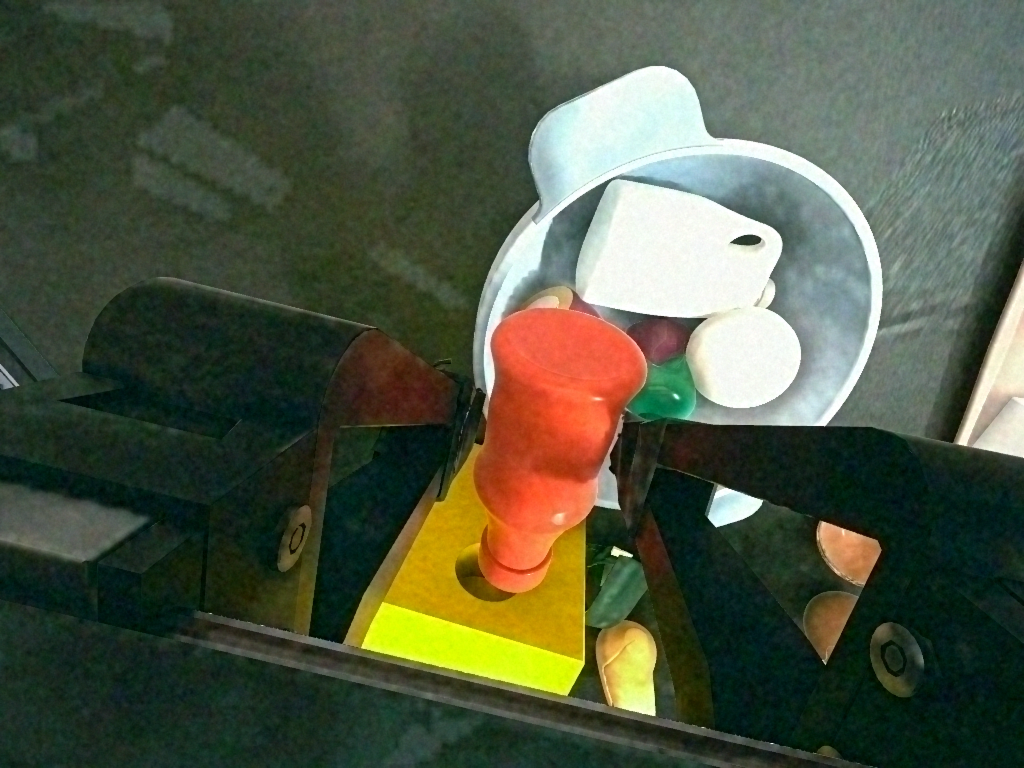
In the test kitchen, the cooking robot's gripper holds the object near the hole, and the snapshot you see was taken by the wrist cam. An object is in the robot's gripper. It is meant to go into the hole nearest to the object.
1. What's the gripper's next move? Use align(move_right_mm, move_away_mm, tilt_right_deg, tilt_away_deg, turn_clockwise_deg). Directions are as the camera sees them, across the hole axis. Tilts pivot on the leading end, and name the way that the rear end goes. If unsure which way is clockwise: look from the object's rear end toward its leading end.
align(-5.7, 11.5, 3, 8, 0)
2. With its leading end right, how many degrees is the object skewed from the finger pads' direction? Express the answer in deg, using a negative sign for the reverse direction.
1
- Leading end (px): [512, 561]
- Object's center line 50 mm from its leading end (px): [546, 434]
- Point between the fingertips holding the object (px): [547, 416]
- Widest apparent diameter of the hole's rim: 70 px
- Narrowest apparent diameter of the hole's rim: 56 px
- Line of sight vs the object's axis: 35°
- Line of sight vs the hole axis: 41°
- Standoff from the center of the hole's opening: 20 mm
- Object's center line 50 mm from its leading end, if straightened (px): [562, 422]
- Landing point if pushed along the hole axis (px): [496, 605]
